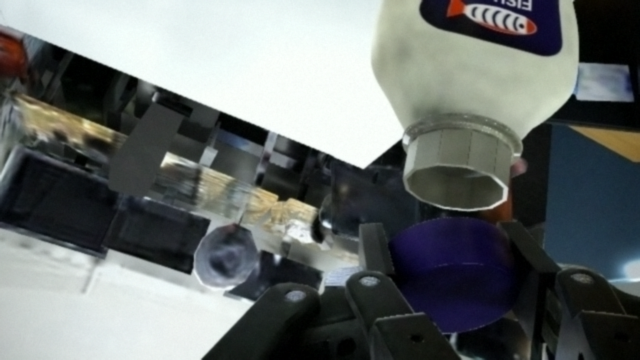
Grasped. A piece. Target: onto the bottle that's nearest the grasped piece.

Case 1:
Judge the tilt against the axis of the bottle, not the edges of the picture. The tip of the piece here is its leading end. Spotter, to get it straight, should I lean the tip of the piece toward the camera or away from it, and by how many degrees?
Toward the camera, 18°
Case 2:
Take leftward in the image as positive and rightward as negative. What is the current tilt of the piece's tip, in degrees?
16°
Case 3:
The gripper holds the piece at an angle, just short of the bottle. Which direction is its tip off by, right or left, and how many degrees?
Left, 16 degrees
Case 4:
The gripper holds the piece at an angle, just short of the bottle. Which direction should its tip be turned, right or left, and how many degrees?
Right, 16 degrees
